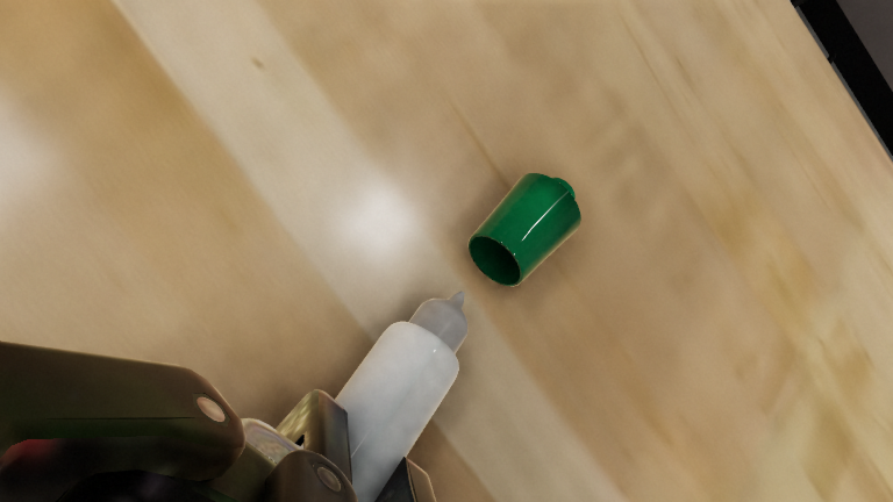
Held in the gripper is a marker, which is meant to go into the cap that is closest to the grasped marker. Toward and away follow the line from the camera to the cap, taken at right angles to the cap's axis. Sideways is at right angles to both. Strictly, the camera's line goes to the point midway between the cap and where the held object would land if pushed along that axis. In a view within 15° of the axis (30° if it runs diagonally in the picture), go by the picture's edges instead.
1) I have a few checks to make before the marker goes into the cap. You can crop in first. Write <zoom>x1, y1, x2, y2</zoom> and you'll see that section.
<zoom>260, 192, 570, 502</zoom>
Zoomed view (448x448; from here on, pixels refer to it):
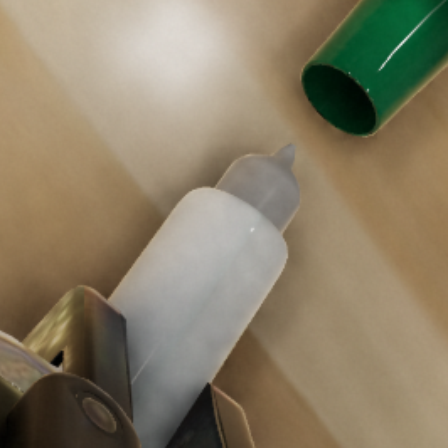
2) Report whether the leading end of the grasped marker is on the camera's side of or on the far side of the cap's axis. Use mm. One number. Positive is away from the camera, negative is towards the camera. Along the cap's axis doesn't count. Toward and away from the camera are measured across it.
1.7
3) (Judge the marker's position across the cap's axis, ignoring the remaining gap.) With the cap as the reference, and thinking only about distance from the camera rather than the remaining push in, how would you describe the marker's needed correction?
Closer to the camera
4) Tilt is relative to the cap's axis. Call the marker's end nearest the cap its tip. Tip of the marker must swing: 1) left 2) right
2
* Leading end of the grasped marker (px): (292, 145)
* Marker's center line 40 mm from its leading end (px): (140, 368)
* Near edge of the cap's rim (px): (356, 82)
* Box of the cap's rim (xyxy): [303, 64, 375, 134]
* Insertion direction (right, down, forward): [0.62, -0.61, 0.50]
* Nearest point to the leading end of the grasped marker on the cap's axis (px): (298, 143)
